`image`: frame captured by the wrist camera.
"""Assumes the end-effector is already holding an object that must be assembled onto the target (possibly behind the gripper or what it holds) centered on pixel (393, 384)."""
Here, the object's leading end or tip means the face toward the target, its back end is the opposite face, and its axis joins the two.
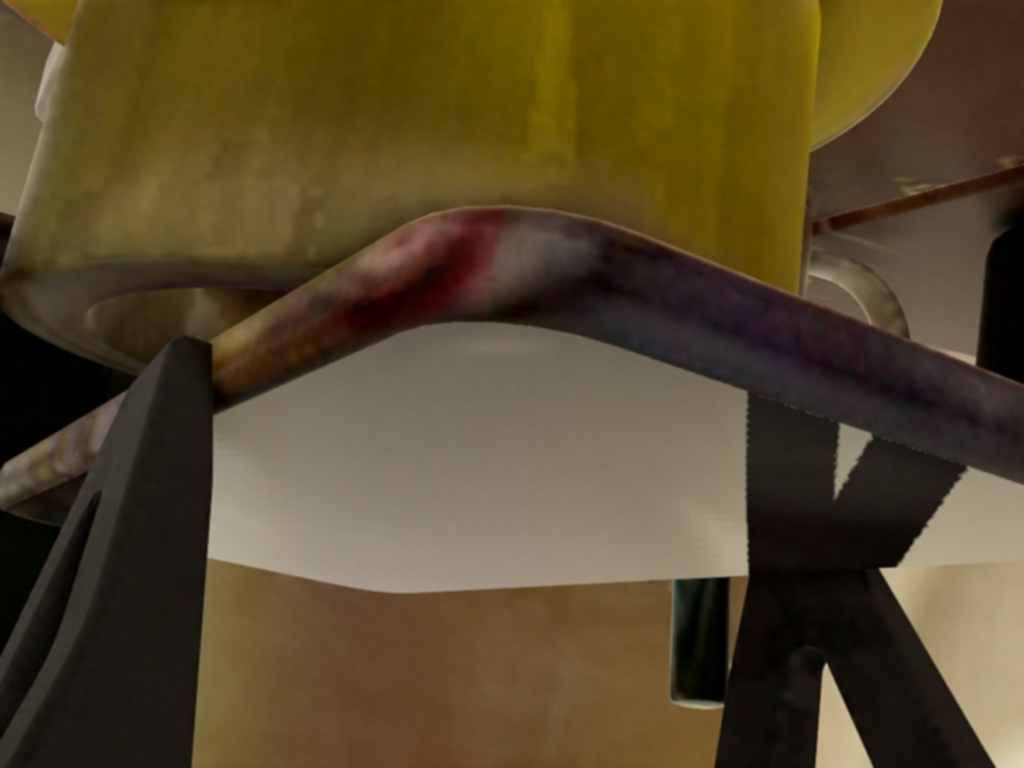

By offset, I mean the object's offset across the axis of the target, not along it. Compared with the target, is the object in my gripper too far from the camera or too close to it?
It's too far from the camera.

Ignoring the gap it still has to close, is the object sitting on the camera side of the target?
No

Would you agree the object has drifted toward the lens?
No

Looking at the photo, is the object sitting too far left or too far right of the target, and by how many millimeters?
Too far right, 6 mm

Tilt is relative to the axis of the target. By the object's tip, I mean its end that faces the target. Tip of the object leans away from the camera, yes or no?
Yes
